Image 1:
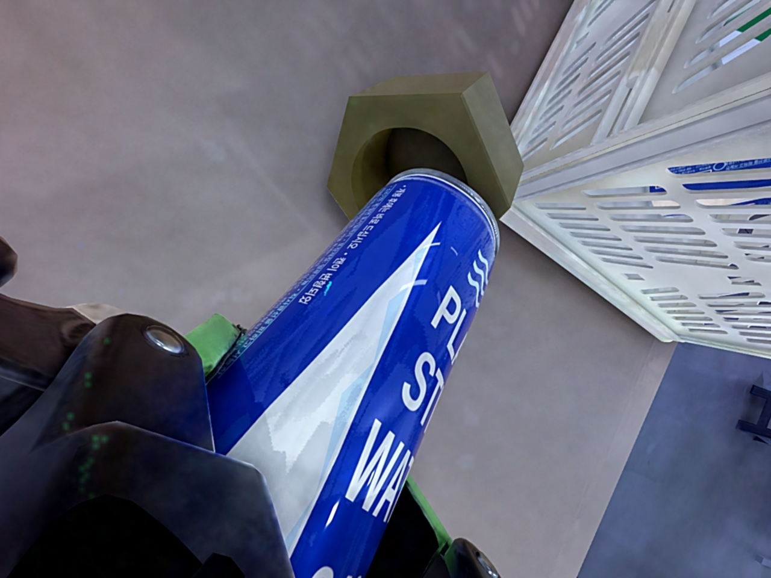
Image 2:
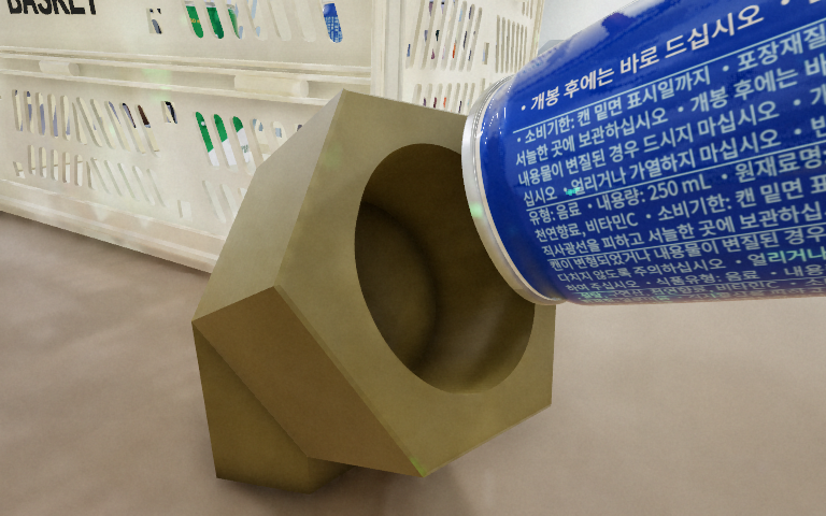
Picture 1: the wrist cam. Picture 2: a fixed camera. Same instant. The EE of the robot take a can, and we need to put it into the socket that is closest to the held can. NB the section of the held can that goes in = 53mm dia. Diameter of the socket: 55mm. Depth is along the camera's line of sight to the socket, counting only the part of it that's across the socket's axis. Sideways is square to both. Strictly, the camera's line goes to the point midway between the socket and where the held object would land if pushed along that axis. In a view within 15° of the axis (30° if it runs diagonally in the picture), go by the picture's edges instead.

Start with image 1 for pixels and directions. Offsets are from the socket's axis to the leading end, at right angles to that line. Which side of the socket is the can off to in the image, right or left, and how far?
Right, 18 mm
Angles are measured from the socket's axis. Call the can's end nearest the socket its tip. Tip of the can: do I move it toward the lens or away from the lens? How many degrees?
Away from the lens, 7°
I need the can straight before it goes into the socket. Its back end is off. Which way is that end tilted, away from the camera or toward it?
Away from the camera.
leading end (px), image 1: (433, 230)
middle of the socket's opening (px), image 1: (405, 196)
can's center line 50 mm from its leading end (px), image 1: (369, 327)
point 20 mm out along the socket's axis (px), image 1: (386, 218)
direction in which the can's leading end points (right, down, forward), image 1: [0.48, -0.70, 0.54]
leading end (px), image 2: (535, 190)
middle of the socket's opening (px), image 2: (459, 262)
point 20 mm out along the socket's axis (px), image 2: (537, 239)
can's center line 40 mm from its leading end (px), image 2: (760, 132)
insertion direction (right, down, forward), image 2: [-0.65, 0.23, 0.72]
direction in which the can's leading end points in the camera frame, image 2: [-0.70, 0.13, 0.70]
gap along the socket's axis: 14 mm
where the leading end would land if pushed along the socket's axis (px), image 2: (486, 210)
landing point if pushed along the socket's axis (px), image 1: (444, 214)
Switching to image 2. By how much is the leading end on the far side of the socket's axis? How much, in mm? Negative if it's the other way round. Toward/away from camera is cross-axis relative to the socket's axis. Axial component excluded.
16
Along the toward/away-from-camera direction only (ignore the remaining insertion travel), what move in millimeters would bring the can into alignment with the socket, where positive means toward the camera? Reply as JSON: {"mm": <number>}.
{"mm": 16}
